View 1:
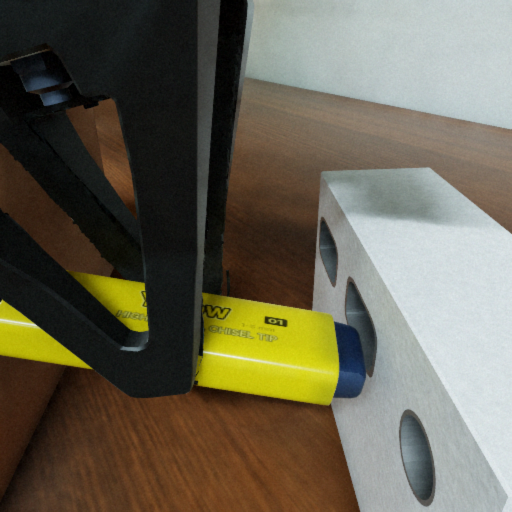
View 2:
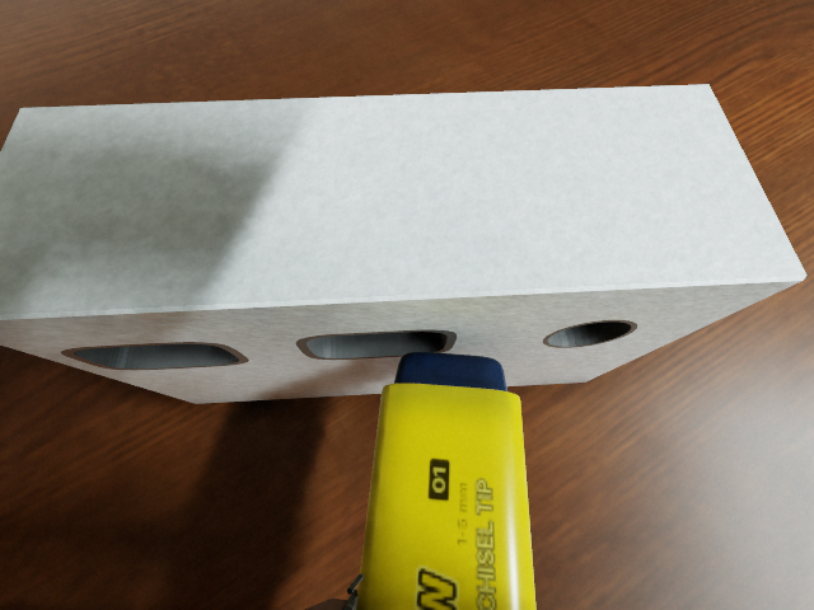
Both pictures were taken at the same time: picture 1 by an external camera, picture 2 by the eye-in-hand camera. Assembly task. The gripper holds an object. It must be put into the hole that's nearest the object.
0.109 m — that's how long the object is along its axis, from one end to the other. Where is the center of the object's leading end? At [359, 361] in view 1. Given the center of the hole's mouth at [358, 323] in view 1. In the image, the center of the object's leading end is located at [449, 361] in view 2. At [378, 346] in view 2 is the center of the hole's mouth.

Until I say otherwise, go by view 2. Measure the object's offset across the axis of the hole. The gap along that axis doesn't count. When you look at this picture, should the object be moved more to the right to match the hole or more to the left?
left

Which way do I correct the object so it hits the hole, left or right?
left

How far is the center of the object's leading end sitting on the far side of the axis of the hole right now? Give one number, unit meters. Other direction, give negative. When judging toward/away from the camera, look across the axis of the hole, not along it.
0.001

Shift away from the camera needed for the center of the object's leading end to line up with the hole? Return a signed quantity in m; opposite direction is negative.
-0.001

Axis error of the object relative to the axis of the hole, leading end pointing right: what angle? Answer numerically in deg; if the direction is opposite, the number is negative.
8

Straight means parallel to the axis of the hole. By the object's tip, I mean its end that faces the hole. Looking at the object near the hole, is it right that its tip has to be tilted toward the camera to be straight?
Yes
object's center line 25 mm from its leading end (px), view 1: [256, 345]
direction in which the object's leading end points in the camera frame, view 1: [0.99, 0.16, 0.01]
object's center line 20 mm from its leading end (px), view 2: [447, 476]
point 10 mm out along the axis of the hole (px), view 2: [379, 400]
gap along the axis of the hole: 0.003 m
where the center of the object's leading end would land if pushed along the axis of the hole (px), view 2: [448, 343]
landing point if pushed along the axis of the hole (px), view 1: [373, 360]

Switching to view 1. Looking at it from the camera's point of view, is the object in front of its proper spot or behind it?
front
